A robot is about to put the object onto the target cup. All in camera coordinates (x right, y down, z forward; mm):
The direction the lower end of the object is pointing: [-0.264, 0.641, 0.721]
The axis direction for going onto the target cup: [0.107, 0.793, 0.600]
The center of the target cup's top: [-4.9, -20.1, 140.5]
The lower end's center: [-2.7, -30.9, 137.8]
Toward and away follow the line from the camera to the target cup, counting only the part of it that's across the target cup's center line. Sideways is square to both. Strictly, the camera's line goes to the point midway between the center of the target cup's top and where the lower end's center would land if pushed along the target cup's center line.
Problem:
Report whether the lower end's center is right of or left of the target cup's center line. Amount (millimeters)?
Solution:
4 mm right
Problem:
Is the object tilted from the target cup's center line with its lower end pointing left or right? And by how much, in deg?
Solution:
20.3° left
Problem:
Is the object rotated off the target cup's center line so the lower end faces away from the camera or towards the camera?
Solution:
away
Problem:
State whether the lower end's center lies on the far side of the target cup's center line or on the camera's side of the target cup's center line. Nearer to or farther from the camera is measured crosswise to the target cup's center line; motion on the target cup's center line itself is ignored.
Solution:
far side
